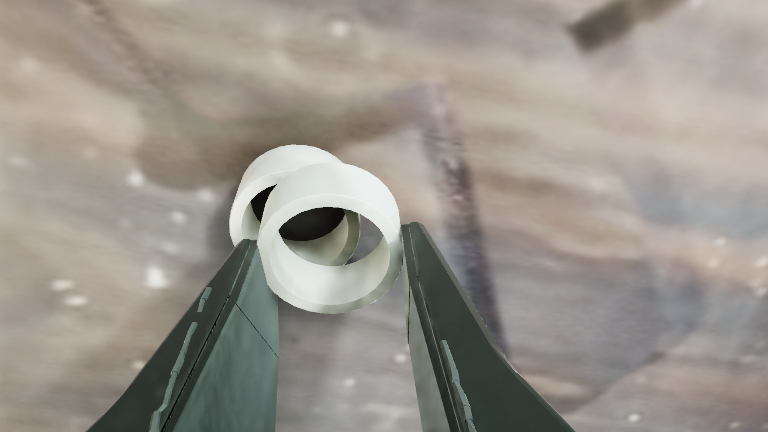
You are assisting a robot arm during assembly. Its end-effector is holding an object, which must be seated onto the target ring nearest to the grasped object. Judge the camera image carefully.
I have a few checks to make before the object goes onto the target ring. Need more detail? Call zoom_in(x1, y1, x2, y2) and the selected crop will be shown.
zoom_in(180, 50, 500, 370)
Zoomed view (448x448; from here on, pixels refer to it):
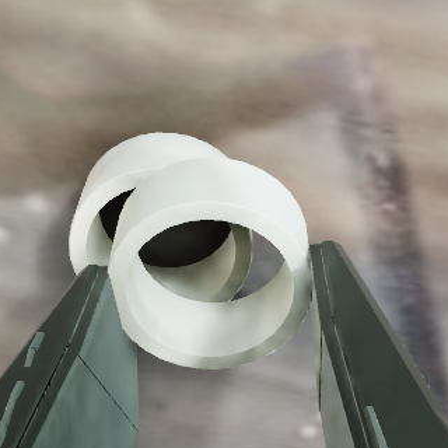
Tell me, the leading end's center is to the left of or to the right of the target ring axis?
Right
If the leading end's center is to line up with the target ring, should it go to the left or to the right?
Left
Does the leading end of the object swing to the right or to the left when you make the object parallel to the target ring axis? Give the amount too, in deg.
0 degrees
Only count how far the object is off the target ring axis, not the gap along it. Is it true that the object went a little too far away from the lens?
No
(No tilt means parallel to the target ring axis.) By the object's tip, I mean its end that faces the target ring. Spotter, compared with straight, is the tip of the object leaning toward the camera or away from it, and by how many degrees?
Toward the camera, 3°
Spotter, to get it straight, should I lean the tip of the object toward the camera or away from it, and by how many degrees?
Away from the camera, 3°
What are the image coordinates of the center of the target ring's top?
(161, 251)
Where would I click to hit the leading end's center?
(212, 240)
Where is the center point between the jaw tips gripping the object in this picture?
(204, 242)
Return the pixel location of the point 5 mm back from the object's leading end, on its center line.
(211, 265)
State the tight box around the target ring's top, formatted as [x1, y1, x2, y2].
[68, 168, 252, 326]
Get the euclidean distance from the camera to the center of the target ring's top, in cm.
10.0 cm
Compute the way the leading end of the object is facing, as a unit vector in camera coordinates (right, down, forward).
[-0.04, -0.53, 0.85]
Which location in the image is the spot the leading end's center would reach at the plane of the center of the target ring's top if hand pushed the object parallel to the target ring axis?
(213, 229)
